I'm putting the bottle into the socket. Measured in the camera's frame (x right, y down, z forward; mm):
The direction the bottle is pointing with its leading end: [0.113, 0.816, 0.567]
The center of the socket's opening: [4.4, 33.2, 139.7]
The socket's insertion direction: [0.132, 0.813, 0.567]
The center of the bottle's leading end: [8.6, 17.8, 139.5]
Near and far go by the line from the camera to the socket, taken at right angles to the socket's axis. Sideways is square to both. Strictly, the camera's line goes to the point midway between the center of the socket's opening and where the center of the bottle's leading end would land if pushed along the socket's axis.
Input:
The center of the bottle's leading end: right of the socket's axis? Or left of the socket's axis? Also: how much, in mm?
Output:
right, 6.4 mm
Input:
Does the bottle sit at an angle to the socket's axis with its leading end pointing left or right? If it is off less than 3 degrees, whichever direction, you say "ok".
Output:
ok
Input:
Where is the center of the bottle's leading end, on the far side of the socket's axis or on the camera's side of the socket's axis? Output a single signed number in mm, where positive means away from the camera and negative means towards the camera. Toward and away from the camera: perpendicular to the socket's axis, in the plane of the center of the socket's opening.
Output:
8.2
